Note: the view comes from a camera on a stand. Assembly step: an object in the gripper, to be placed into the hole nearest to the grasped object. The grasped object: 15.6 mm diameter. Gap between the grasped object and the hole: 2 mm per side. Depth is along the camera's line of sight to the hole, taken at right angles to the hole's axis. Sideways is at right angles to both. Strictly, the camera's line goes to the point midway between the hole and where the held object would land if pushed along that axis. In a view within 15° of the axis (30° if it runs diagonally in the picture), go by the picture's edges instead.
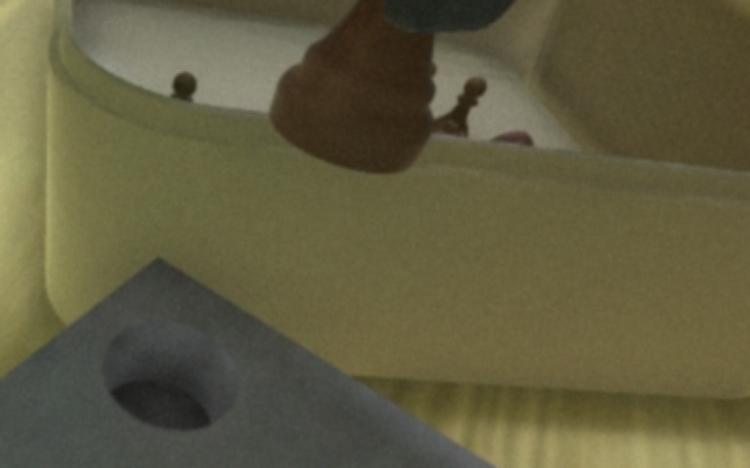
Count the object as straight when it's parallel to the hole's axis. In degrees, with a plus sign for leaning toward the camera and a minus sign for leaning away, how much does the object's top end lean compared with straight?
-7.6°

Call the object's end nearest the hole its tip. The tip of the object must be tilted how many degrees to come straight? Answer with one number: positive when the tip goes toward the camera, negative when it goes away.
-7.6°

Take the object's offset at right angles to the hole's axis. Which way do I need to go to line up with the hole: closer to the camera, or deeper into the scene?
Closer to the camera.

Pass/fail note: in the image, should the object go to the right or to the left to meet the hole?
To the left
